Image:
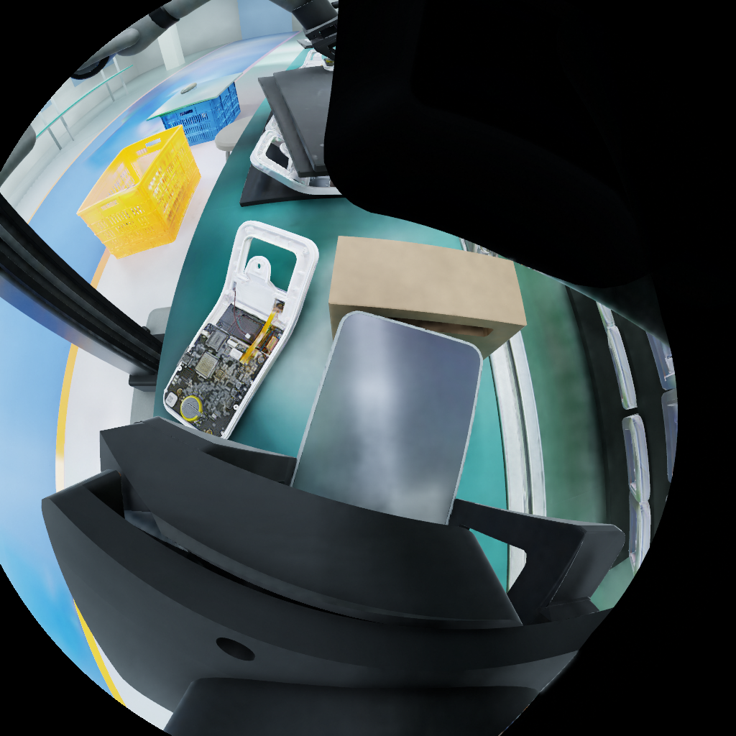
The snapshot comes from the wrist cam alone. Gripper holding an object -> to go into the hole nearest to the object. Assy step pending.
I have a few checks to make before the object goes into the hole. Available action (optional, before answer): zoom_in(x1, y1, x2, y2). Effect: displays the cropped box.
zoom_in(240, 200, 550, 510)
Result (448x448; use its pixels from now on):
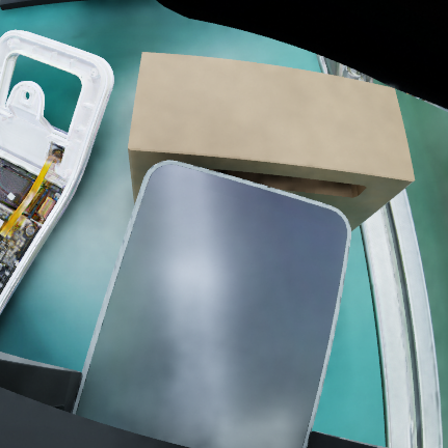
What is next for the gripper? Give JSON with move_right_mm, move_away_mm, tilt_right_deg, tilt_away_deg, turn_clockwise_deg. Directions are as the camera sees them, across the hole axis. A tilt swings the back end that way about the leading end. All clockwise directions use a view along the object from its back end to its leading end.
{"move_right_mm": 7.1, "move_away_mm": 12.8, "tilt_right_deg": 12, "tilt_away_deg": 1, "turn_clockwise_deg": 0}
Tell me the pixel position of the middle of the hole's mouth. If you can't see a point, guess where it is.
(273, 182)
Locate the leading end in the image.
(253, 187)
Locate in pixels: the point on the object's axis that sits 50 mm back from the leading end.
(218, 330)
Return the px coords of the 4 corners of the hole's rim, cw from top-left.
(175, 165), (368, 186), (355, 198), (173, 180)
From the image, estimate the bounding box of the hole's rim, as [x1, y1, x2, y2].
[173, 165, 368, 198]
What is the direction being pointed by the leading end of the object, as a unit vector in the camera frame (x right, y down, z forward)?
[0.26, -0.92, 0.28]
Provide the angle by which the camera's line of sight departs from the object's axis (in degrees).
64.1°
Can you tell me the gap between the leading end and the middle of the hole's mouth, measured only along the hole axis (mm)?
8 mm
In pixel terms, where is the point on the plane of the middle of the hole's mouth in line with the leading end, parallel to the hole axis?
(253, 166)
